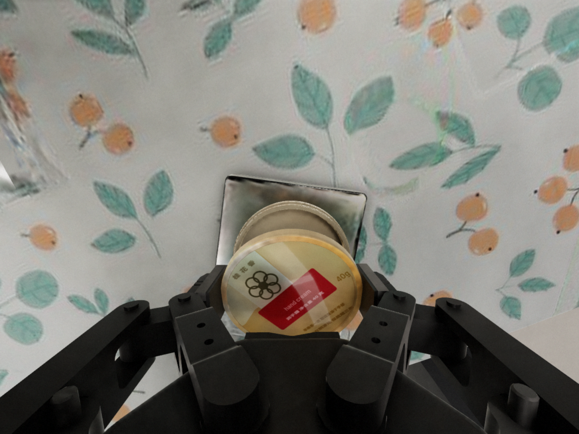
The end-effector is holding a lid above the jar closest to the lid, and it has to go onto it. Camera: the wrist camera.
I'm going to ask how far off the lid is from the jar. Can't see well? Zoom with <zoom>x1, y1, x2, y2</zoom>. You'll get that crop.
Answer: <zoom>170, 150, 410, 390</zoom>
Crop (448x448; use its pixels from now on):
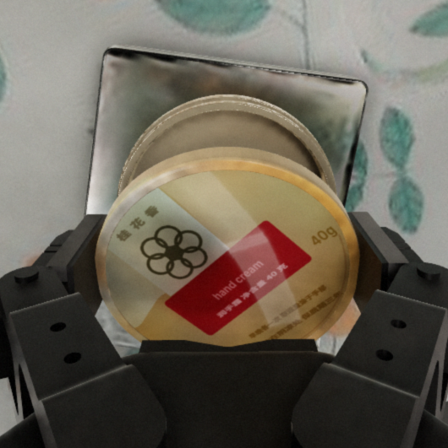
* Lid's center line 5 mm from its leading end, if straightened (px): [227, 266]
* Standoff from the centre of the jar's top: 14.4 mm
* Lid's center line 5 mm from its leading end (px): [227, 270]

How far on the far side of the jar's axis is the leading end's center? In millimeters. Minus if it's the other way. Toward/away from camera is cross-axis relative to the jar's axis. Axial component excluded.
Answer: 9.0

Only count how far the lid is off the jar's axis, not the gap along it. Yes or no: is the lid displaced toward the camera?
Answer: No
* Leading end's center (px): [227, 259]

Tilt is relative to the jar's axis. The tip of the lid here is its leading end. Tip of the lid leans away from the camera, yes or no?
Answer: No

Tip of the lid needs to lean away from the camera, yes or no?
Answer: Yes
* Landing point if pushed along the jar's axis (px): [226, 239]
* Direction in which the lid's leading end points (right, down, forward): [0.00, -0.41, 0.91]

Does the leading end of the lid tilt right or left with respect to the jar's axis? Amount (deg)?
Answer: 1 degree right
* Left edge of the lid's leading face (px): [101, 262]
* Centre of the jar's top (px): [227, 212]
